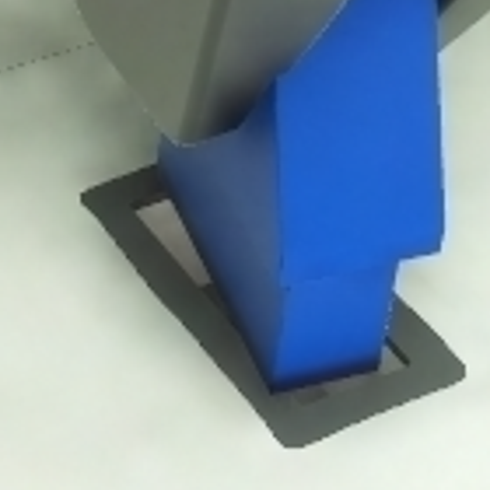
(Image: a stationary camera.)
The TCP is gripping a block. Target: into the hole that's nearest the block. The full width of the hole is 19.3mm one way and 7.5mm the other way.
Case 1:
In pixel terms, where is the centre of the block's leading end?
[264, 268]
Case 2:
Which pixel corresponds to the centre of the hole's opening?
[266, 281]
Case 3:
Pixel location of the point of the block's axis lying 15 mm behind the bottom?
[293, 70]
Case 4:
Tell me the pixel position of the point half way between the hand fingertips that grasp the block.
[249, 65]
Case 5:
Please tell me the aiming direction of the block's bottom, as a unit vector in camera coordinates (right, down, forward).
[-0.13, 0.73, 0.67]
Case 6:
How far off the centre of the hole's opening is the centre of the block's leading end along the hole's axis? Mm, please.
1.2 mm
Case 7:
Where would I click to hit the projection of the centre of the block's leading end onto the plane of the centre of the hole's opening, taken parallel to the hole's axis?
[263, 283]
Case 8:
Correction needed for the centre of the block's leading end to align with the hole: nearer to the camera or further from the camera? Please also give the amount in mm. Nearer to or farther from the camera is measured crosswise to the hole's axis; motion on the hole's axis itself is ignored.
Further, 0.2 mm
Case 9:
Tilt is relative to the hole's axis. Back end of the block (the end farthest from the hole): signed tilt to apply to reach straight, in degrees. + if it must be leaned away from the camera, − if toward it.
4°
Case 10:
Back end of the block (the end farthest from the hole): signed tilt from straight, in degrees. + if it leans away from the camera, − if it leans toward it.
-4°
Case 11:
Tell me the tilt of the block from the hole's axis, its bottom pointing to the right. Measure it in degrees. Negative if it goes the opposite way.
-2
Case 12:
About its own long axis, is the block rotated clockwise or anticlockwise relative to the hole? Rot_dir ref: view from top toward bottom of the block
Clockwise
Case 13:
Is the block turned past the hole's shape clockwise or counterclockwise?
clockwise
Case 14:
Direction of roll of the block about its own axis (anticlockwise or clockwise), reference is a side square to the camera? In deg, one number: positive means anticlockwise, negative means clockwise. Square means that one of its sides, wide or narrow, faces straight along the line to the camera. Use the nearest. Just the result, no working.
28
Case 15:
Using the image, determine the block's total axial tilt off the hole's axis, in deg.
5°
